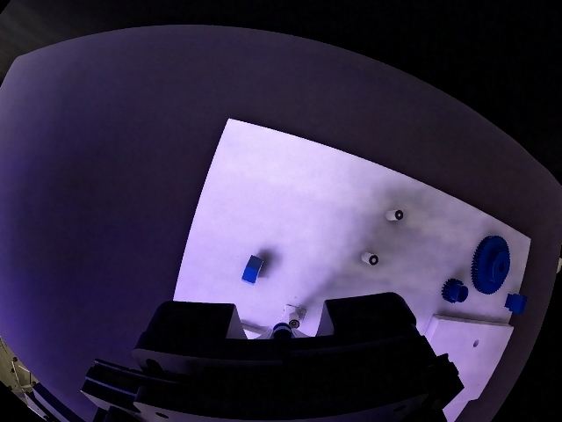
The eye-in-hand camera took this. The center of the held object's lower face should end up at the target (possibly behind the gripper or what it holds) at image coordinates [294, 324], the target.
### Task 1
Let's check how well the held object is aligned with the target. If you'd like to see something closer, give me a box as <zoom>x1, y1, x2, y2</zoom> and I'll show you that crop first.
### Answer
<zoom>230, 280, 330, 380</zoom>
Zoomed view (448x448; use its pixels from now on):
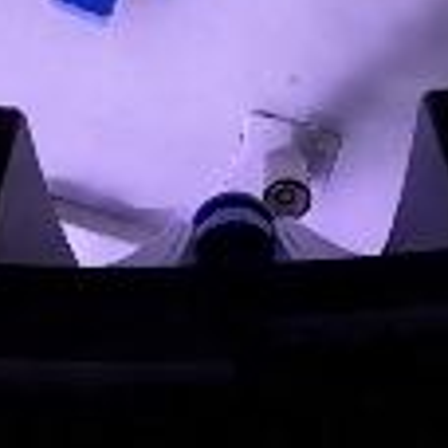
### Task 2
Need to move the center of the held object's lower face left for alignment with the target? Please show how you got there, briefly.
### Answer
Leading end at (234, 232), target at (287, 201)
Gap along the axis ≈ 7.0 mm
Pushed straight on, it lands at (234, 214)
Its miss has a component of 53.0 px left
Scale that way ≈ 6.0 px/mm
Offset = 53.0 / 6.0 = 8.8 mm
Answer: No
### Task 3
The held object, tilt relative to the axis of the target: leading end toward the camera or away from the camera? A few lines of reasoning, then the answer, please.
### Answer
If it were straight, the held object would be seen about 27° from end-on
It's seen about 19° from end-on
Its rear end leans 27 - 19 = 8° toward the camera, so its leading end points away from the camera
Answer: Away
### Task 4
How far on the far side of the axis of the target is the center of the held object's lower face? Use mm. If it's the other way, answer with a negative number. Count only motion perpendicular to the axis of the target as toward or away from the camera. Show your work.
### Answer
Leading end at (234, 232), target at (287, 201)
Gap along the axis ≈ 7.0 mm
Pushed straight on, it lands at (234, 214)
Its miss has a component of 9.4 px away from the camera
Scale that way ≈ 5.21 px/mm
Offset = 9.4 / 5.21 = 1.8 mm
Answer: +1.8
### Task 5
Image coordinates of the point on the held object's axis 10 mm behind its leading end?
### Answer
(236, 252)
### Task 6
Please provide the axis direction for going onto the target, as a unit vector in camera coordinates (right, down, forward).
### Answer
[0.01, 0.05, 1.00]
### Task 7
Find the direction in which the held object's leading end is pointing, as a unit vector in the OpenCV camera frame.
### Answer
[-0.02, 0.18, 0.98]
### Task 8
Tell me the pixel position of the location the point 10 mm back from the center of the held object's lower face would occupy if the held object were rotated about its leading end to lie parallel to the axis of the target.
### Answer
(234, 260)
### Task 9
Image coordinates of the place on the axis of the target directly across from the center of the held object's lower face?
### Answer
(289, 219)
